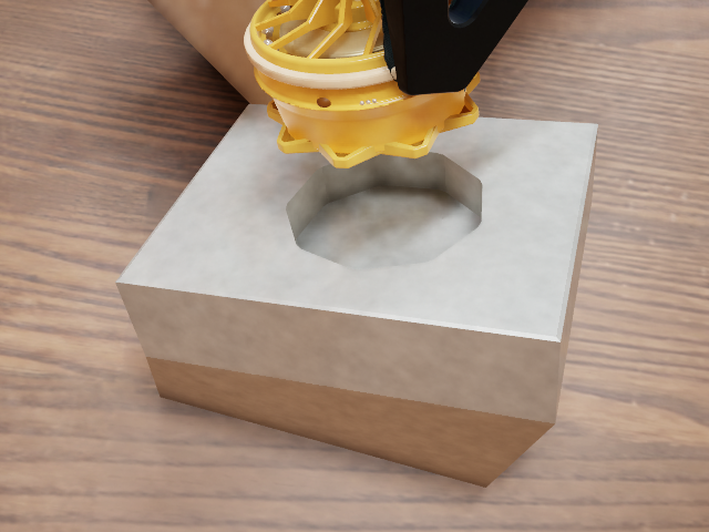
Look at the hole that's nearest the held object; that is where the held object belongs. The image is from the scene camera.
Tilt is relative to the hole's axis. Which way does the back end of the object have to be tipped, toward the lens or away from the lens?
Away from the lens
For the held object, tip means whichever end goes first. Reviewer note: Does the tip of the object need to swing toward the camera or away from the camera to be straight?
The tip needs to swing 2° toward the camera.
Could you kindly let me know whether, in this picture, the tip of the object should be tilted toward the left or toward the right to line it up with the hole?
The tip should be tilted toward the left.
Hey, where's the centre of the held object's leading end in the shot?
[374, 106]
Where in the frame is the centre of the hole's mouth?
[384, 203]
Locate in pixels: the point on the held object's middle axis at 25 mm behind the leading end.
[358, 6]
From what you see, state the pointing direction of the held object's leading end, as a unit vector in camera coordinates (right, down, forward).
[0.16, 0.73, 0.67]
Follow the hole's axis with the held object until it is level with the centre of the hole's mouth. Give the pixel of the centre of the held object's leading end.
[385, 204]
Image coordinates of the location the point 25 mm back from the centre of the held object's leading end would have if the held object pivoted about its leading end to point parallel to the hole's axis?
[362, 4]
